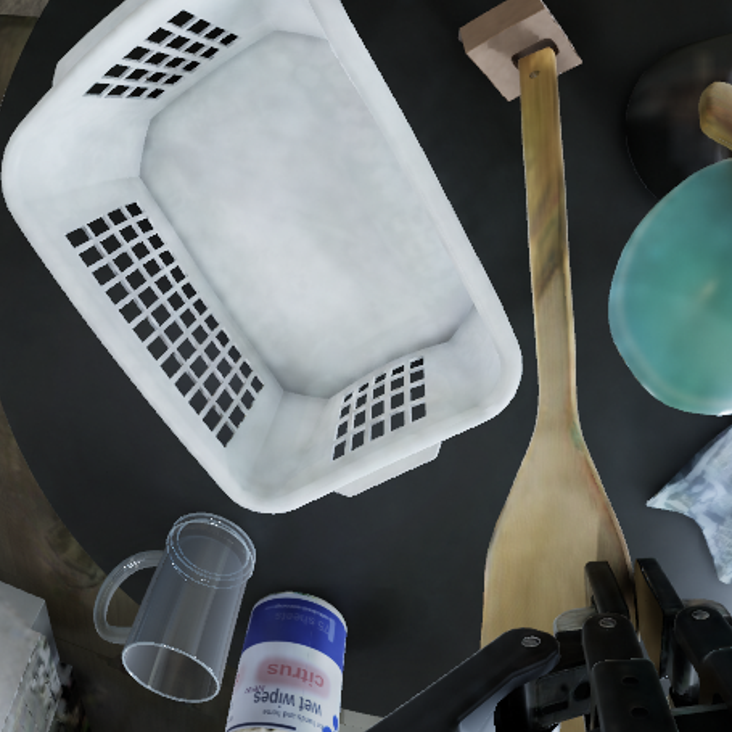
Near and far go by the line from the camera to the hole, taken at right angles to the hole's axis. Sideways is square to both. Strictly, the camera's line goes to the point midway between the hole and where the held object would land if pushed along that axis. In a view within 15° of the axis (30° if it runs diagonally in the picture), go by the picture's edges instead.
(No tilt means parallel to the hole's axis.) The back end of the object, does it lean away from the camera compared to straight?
Yes

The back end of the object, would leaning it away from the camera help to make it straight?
No

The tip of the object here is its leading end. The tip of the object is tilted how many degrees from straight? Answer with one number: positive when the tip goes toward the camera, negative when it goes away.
+7.7°

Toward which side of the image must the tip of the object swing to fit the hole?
Left

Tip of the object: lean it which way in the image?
Left
